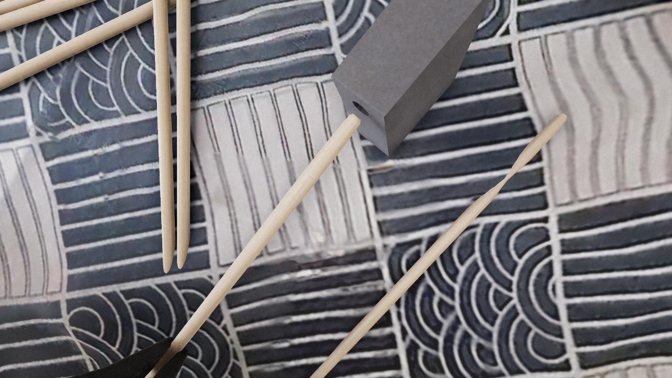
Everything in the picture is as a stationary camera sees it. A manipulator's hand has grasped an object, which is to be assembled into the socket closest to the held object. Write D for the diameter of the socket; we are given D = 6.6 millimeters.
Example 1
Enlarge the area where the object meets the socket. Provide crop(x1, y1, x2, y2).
crop(310, 70, 410, 170)
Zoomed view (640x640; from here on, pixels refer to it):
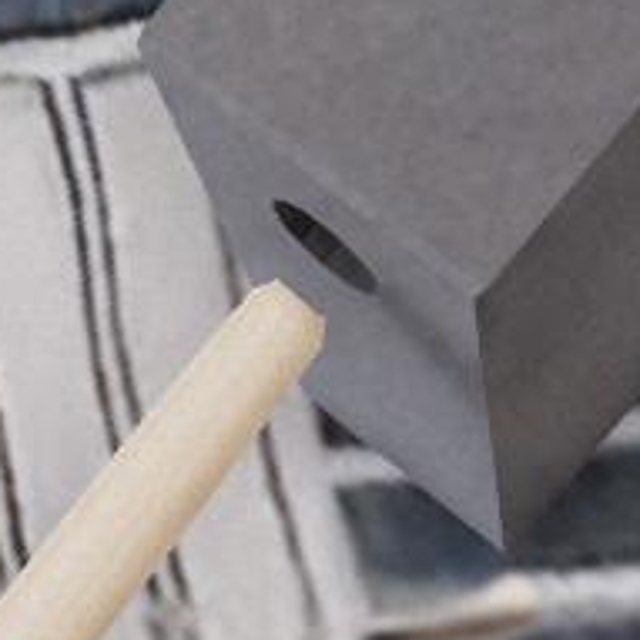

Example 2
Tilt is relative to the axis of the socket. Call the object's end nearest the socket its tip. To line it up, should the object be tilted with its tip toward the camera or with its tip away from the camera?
Tilt it 12° with its tip away from the camera.

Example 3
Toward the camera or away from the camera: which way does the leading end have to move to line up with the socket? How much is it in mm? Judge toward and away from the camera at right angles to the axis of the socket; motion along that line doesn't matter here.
away, 2 mm
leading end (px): (301, 299)
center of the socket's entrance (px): (326, 248)
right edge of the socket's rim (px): (380, 296)
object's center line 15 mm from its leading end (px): (99, 557)
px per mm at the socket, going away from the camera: 4.6
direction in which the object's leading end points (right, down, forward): [0.62, -0.74, -0.28]
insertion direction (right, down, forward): [0.64, -0.76, -0.08]
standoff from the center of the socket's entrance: 3 mm
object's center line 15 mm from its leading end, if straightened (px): (88, 558)
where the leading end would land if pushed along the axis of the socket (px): (343, 249)
